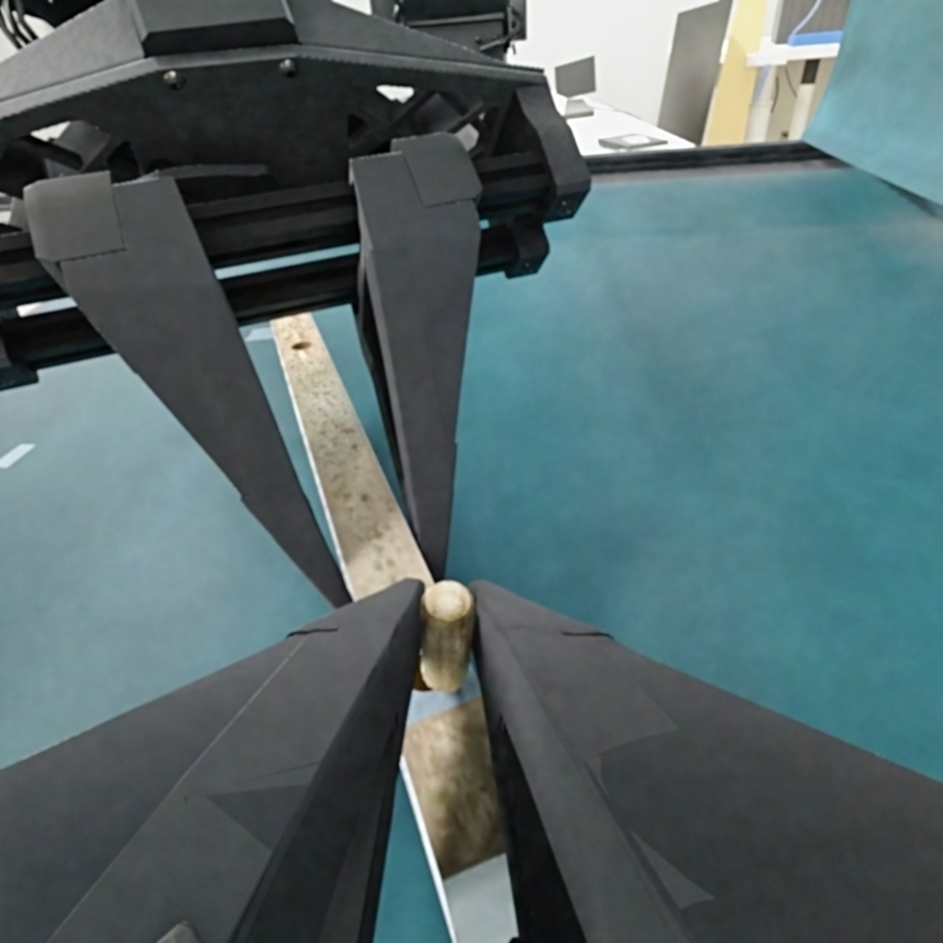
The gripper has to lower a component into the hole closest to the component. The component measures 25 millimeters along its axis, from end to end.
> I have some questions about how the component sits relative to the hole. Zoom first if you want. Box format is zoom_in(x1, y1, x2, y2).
zoom_in(320, 530, 550, 760)
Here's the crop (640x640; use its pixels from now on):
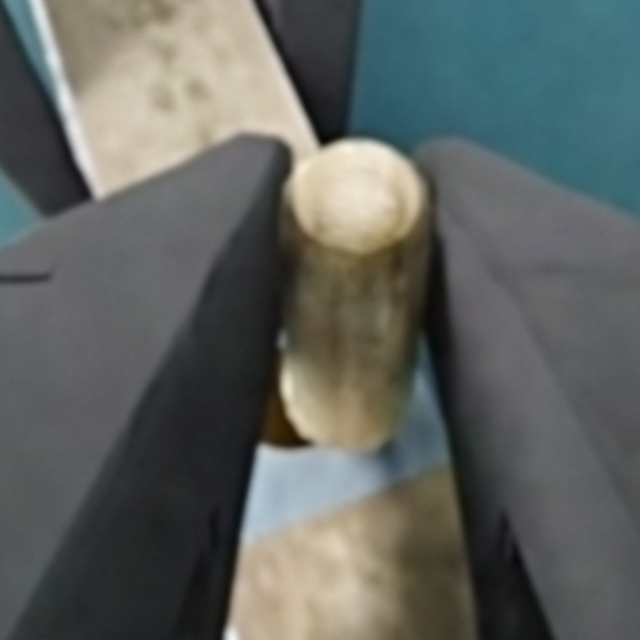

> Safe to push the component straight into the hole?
Not yet. Tilt the component's rear end 4.3° left and 12.1° away from the camera, pivoting on its lower end. Move the component 3.4 mm left and 3.2 mm away from the camera. Then guide it straight in.
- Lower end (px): (350,400)
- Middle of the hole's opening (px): (294,396)
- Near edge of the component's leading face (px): (360,462)
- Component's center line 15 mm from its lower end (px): (354,286)
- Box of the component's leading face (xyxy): [286, 340, 413, 463]
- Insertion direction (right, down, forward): [0.07, 0.80, 0.59]
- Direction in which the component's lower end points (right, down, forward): [-0.05, 0.68, 0.74]
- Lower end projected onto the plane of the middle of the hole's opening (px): (354,427)
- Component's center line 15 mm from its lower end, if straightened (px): (325,242)
